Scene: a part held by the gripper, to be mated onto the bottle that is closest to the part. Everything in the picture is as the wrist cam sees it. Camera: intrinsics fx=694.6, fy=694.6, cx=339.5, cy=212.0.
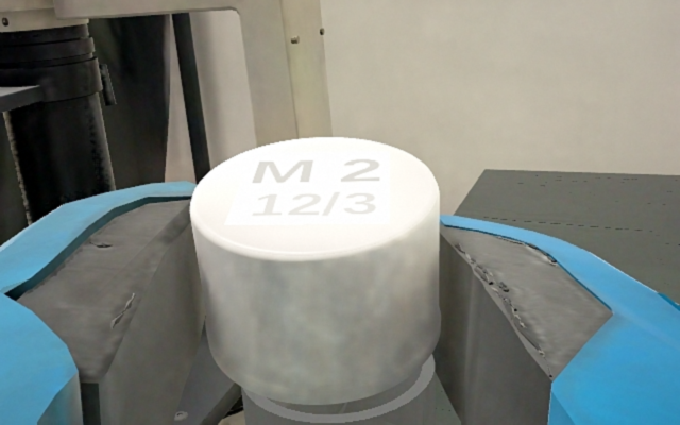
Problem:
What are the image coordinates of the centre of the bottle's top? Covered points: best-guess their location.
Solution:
[337, 363]
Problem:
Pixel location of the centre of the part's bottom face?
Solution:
[324, 318]
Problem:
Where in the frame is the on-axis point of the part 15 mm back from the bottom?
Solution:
[318, 248]
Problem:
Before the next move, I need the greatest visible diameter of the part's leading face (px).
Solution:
234
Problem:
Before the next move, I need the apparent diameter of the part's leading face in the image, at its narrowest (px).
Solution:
149
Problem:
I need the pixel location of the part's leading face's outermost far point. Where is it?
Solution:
[320, 254]
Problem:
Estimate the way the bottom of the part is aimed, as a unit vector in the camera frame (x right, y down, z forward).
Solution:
[0.05, 0.86, 0.51]
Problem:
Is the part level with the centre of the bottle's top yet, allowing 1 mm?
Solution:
no
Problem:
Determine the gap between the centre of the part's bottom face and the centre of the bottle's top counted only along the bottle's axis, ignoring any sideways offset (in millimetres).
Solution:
8.2
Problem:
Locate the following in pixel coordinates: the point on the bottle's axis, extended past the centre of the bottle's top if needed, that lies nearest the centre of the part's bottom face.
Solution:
[334, 322]
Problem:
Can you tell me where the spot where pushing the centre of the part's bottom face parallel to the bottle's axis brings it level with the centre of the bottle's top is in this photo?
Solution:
[327, 358]
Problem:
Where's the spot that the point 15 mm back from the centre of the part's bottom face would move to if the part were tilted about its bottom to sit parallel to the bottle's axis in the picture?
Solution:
[318, 240]
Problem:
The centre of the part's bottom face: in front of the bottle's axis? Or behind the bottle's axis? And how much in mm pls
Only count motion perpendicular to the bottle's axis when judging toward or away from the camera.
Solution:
1.8 mm behind
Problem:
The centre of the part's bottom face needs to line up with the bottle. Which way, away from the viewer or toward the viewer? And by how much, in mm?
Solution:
1.8 mm toward
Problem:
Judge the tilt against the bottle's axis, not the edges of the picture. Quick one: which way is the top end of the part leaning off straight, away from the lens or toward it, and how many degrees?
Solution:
Toward the lens, 11°
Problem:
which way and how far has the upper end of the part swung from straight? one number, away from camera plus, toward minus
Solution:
-11°
